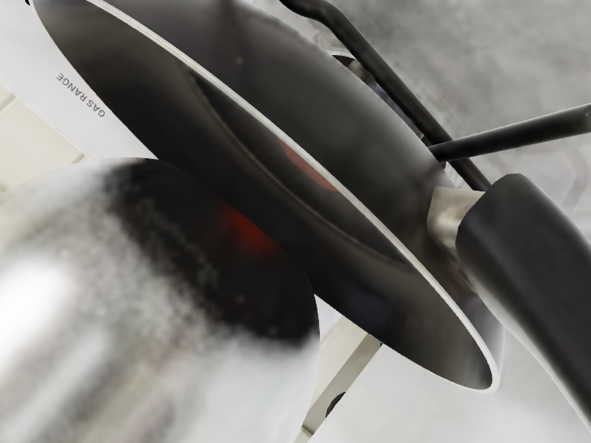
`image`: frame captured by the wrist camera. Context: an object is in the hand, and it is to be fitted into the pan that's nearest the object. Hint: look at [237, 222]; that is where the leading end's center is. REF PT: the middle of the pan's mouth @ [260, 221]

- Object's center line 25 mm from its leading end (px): [209, 256]
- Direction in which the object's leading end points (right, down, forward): [0.61, -0.77, 0.17]
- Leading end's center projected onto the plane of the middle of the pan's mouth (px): [243, 216]

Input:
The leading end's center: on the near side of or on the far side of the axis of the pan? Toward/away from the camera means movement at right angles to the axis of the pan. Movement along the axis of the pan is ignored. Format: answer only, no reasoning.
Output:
Far side

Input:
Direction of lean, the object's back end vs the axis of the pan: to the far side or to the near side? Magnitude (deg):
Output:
1° to the far side

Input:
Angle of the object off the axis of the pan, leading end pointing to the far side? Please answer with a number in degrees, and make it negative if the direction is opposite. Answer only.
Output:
-1

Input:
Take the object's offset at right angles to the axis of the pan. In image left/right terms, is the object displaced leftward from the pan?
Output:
Yes

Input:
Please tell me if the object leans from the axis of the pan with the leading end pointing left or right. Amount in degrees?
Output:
1° left

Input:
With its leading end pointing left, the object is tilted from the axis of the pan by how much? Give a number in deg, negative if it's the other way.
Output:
1
